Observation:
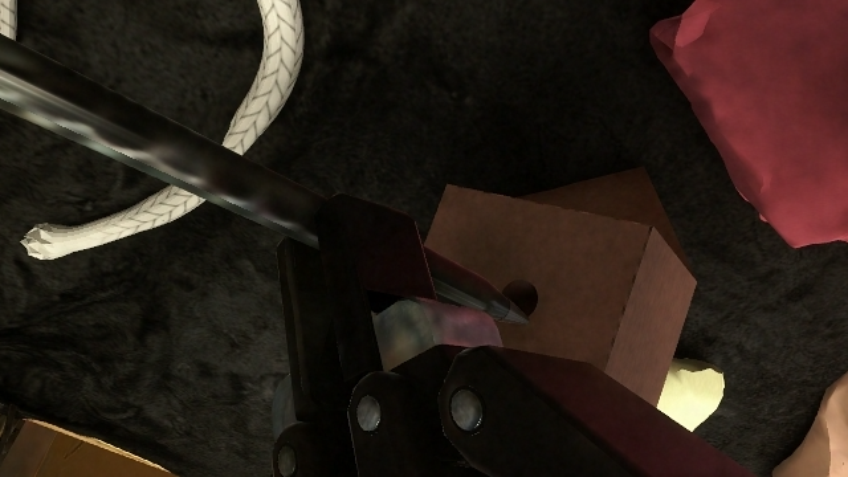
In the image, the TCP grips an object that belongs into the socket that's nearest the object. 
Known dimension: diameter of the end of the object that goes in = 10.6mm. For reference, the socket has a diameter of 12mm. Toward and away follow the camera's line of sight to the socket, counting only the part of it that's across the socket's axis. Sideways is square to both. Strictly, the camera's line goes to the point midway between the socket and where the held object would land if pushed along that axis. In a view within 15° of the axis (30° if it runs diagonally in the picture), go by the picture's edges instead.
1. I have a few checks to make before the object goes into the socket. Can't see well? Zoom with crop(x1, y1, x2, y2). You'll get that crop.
crop(380, 207, 650, 477)
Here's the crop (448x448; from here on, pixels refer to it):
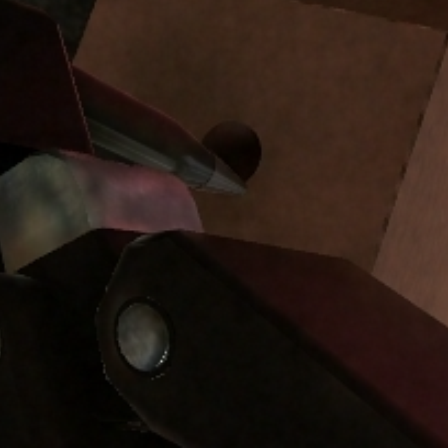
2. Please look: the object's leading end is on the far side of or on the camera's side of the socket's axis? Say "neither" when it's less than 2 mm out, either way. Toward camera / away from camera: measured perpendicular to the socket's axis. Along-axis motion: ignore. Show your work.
Leading end at [241, 188], socket at [229, 154]
Gap along the axis ≈ 15.7 mm
Pushed straight in, it lands at [280, 207]
Its miss has a component of 70.0 px towards the camera
Scale that way ≈ 5.38 px/mm
Offset = 70.0 / 5.38 = 13.0 mm
=> Camera's side
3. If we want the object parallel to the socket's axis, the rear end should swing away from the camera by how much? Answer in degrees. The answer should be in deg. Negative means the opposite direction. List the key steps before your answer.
If it were straight, the object would be seen about 27° from end-on
It's seen about 44° from end-on
Its rear end leans 44 - 27 = 17° away from the camera, so its leading end points towards the camera
=> -17
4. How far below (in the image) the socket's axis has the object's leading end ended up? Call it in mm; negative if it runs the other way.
4.1
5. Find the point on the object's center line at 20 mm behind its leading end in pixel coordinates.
[151, 146]
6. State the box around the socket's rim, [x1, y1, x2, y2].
[197, 120, 261, 188]
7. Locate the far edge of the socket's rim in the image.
[201, 140]
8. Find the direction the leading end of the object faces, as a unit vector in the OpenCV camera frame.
[0.74, 0.38, 0.56]
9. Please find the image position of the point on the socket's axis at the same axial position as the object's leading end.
[188, 132]
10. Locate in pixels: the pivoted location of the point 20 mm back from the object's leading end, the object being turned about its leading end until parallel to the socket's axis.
[182, 160]
